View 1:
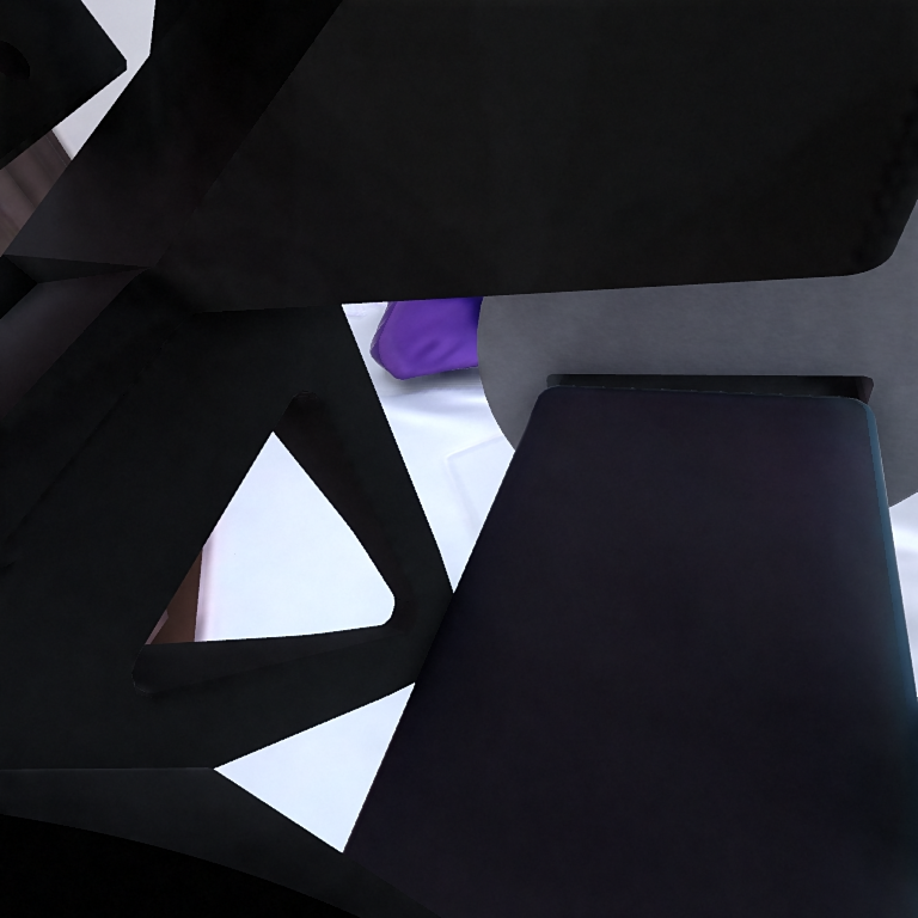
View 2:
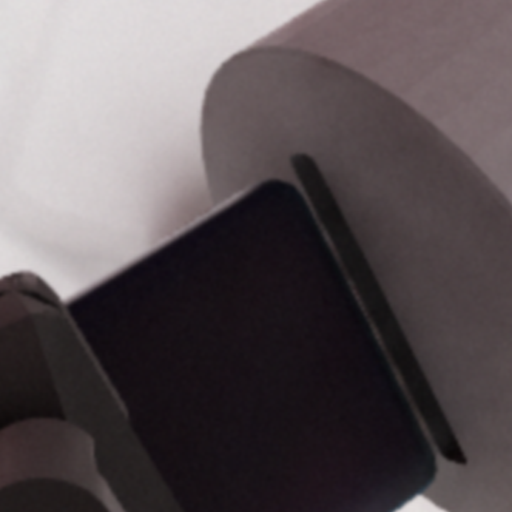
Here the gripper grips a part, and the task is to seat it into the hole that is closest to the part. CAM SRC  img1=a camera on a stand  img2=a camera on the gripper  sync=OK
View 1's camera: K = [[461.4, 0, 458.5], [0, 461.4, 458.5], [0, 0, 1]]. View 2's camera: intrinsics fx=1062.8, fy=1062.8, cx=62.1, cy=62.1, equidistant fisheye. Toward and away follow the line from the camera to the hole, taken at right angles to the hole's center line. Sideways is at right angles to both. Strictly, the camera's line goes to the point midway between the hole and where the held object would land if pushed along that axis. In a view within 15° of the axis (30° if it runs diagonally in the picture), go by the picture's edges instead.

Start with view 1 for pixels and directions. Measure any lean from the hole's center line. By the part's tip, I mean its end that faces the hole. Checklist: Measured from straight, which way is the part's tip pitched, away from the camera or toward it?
The tip is pitched 8° toward the camera.
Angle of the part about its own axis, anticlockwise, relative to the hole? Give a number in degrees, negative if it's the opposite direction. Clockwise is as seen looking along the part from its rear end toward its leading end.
-2
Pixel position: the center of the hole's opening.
(684, 390)
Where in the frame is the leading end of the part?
(683, 399)
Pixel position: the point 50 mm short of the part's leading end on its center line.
(651, 576)
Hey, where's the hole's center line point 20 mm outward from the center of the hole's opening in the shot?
(675, 438)
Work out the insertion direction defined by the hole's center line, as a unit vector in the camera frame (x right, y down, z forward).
[0.42, -0.64, 0.64]
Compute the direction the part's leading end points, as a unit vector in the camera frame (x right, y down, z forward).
[0.38, -0.75, 0.54]
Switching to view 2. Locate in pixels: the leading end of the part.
(368, 329)
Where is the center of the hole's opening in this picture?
(383, 317)
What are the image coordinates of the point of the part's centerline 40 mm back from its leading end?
(191, 445)
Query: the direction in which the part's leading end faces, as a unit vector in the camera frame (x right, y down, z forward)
[0.86, -0.49, 0.16]
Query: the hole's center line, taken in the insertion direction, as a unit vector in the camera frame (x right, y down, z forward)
[0.83, -0.47, 0.30]
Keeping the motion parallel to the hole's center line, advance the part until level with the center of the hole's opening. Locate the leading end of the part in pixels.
(383, 317)
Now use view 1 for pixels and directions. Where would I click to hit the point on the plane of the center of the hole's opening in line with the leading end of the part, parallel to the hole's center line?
(684, 390)
